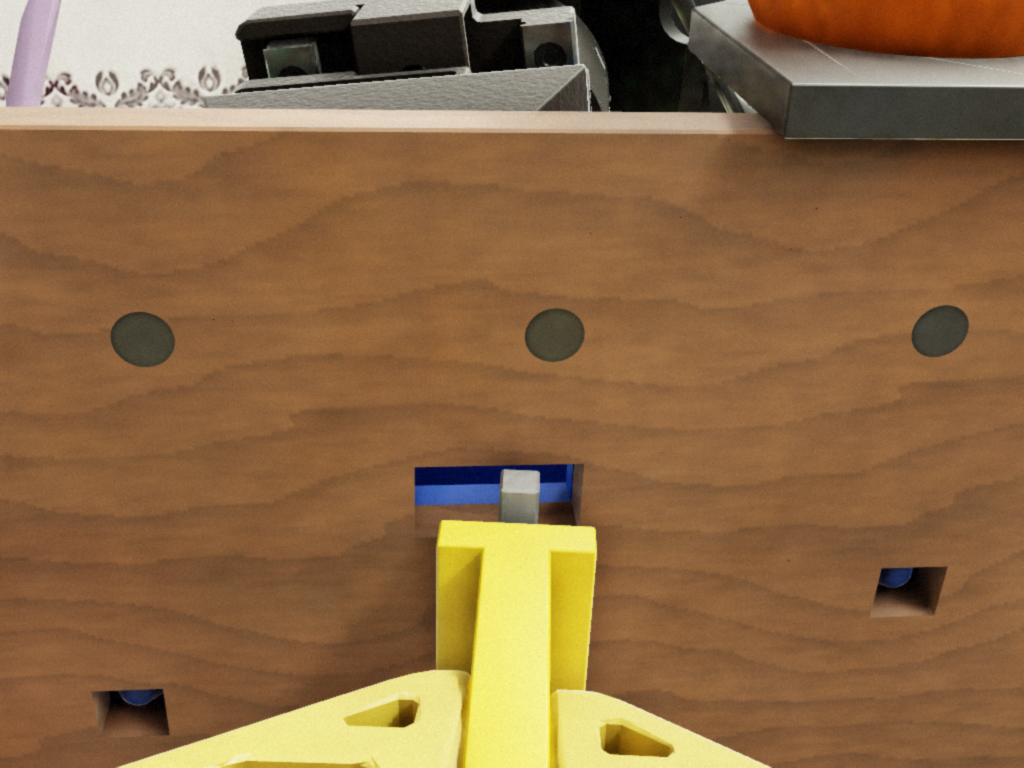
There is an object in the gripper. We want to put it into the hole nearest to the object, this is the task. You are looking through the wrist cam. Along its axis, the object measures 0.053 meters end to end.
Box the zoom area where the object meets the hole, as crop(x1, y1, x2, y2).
crop(290, 328, 730, 768)
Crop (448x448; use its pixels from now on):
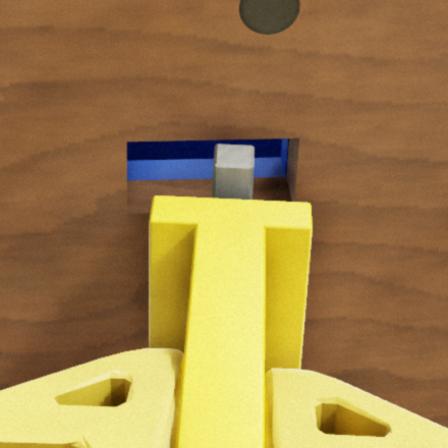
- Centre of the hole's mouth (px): (212, 175)
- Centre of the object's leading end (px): (232, 207)
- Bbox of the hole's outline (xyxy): [127, 139, 298, 211]
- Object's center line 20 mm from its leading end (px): (225, 340)
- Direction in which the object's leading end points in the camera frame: [0.03, -0.49, 0.87]
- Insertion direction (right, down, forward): [-0.09, -0.50, 0.86]
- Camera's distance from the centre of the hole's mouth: 12.7 cm
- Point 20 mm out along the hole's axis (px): (230, 303)
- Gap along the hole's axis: 3.6 mm
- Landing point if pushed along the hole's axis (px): (228, 187)

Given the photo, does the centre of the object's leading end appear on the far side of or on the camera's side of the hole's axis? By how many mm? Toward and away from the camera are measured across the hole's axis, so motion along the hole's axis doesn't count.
1.8 mm to the far side

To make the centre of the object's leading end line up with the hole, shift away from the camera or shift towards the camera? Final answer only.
Towards

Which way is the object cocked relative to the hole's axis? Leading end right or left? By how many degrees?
7 deg right

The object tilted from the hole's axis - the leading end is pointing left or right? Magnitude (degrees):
7 deg right

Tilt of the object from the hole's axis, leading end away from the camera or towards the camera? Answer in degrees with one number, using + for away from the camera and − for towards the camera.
2
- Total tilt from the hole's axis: 7 deg
